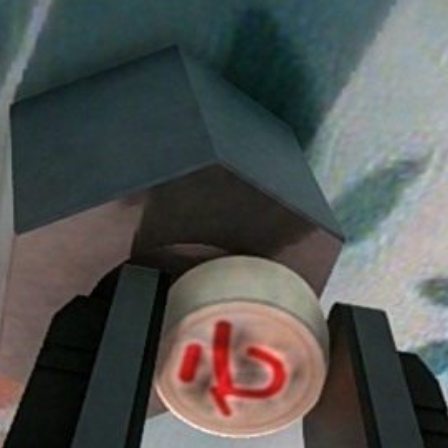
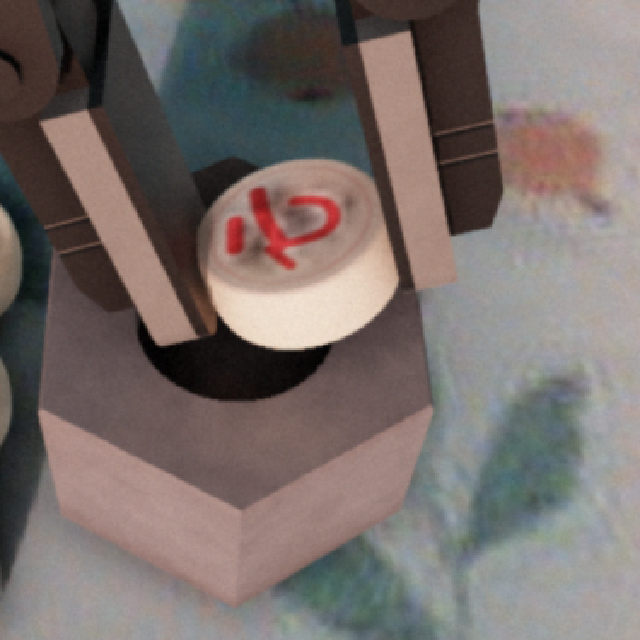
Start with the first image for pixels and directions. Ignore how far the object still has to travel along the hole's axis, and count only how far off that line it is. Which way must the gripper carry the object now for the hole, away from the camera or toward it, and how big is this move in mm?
Toward the camera, 1.9 mm.

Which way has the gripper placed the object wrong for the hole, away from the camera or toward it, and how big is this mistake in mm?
Away from the camera, 1.9 mm.

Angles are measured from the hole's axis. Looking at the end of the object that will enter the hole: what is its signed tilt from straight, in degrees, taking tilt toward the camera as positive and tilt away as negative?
-15°

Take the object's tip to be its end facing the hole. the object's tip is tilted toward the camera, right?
no

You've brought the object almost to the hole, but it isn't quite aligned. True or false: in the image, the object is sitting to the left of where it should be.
False

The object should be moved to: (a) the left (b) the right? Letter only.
a

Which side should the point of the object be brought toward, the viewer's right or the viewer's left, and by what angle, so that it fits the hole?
The viewer's left, 12°
